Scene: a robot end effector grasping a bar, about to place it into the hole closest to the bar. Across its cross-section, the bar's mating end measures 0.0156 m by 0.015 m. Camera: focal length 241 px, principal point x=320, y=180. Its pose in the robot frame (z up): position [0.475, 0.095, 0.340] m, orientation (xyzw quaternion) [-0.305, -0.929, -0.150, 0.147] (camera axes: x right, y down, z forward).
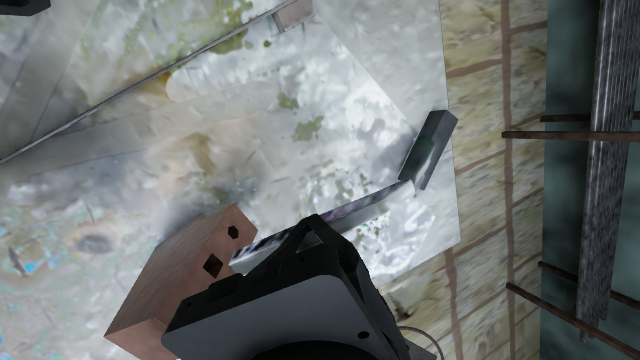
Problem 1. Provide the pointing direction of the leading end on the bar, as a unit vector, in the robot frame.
[0.91, -0.07, -0.41]

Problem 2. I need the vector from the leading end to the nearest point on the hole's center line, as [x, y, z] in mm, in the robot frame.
[-5.8, -0.3, -9.5]

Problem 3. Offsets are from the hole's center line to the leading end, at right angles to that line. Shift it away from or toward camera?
Away

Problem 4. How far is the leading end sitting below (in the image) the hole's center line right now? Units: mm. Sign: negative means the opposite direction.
6.2

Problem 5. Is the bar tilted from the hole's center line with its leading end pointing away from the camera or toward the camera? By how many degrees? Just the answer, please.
8 degrees toward

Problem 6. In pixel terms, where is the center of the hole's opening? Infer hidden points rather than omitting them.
x=213, y=265

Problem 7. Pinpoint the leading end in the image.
x=235, y=264

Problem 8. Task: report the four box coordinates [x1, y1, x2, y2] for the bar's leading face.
[227, 251, 243, 277]

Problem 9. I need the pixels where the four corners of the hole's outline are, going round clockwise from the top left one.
x=211, y=252, x=223, y=263, x=215, y=279, x=202, y=267

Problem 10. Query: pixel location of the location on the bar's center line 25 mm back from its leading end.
x=262, y=252

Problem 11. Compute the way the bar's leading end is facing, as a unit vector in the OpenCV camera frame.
[-0.89, 0.42, 0.19]

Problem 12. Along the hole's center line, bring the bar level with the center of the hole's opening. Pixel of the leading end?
x=207, y=276

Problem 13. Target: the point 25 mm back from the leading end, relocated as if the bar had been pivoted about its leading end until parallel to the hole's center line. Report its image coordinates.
x=260, y=253
